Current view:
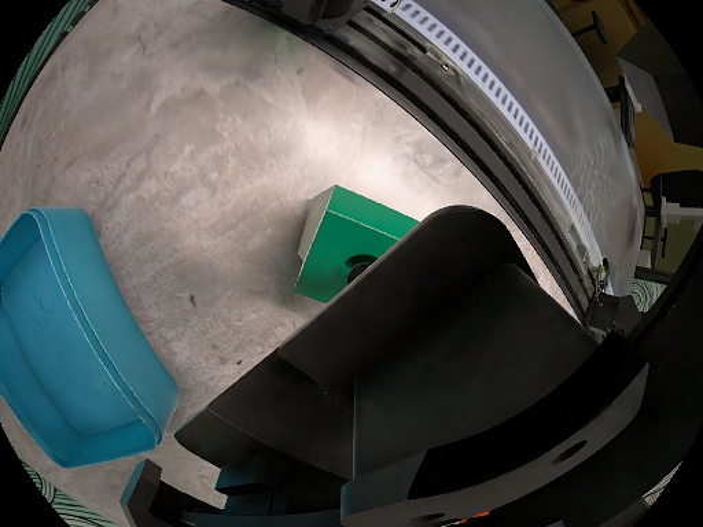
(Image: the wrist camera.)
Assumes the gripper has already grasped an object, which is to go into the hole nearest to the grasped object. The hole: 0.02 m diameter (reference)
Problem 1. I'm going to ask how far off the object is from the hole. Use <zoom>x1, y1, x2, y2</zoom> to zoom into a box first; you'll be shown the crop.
<zoom>290, 200, 430, 340</zoom>
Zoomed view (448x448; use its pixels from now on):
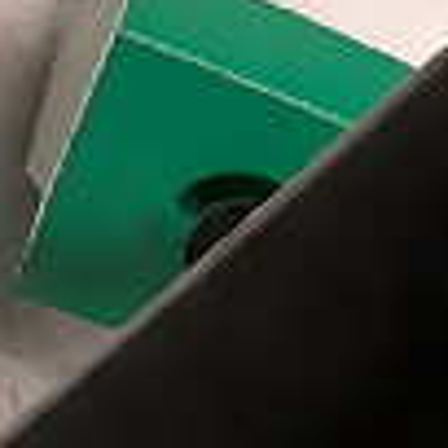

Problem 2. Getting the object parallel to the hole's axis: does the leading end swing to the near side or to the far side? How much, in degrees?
near side, 15°
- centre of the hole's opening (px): (238,228)
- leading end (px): (240,245)
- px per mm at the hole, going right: 7.1
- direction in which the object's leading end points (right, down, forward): [-0.01, -0.41, 0.91]
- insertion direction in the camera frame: [0.08, -0.63, 0.77]
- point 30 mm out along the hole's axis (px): (226,399)
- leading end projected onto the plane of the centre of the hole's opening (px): (241,229)
